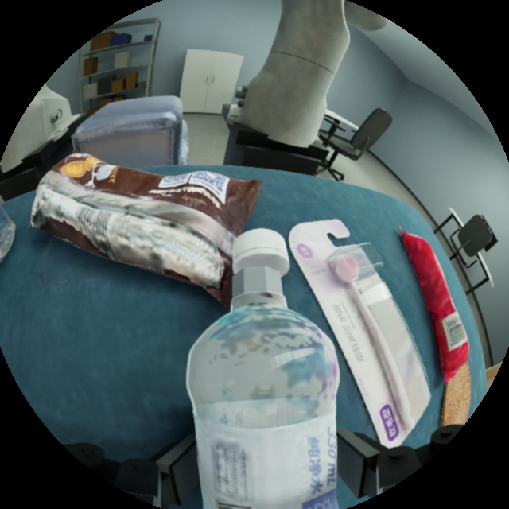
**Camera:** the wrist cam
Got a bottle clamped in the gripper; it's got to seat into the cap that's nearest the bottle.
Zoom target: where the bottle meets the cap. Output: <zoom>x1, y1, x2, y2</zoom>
<zoom>120, 219, 410, 509</zoom>
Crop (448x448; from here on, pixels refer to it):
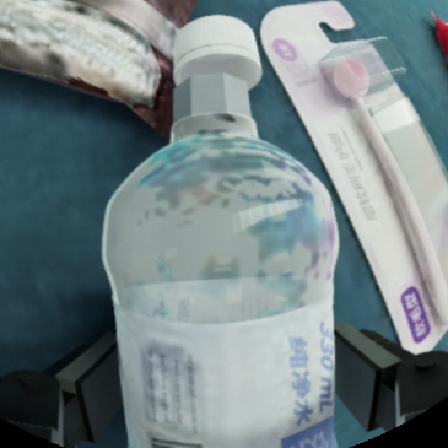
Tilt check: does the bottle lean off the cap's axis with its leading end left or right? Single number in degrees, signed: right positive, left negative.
1
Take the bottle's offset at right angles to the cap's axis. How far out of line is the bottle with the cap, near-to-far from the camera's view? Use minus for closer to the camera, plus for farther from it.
-1.7 mm
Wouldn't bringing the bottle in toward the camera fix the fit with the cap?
No
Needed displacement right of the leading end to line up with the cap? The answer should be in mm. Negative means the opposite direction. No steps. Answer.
2.6
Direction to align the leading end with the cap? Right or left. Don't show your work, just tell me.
Right
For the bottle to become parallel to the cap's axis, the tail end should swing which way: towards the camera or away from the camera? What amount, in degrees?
Away, 1°
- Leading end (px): [211, 92]
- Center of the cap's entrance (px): [218, 79]
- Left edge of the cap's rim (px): [178, 82]
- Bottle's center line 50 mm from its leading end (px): [221, 253]
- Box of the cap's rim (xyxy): [177, 55, 258, 97]
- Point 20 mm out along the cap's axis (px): [223, 134]
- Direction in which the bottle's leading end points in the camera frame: [-0.05, -0.81, 0.59]
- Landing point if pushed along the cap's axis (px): [210, 77]
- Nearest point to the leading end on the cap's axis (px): [219, 94]
